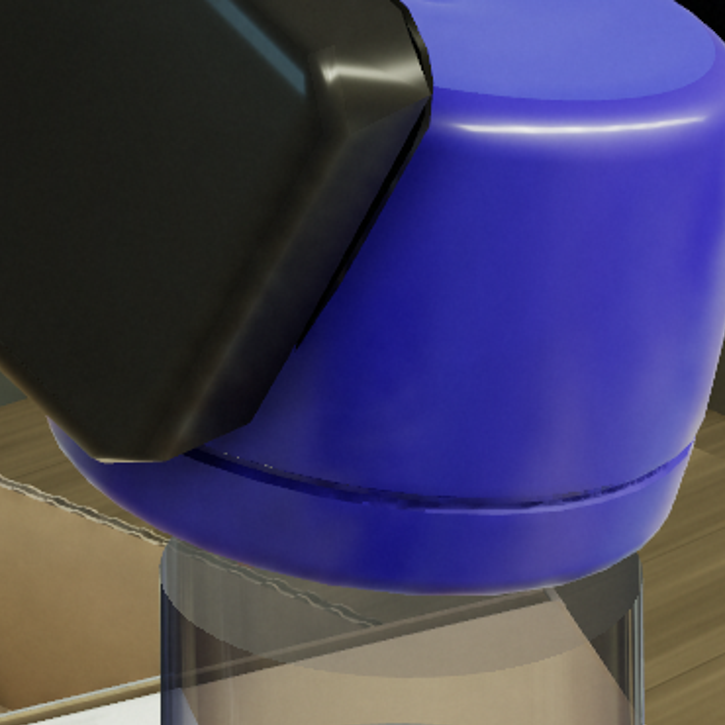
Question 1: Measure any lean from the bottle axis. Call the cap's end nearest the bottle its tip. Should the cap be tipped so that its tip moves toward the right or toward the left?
Its tip should move toward the right.
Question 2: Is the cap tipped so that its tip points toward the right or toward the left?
Its tip points toward the left.
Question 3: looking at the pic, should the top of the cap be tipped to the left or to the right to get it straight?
left
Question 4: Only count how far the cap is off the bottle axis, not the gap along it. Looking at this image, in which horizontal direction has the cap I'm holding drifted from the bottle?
To the left.
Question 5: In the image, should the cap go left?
No
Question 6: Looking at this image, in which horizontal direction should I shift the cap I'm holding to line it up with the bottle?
To the right.
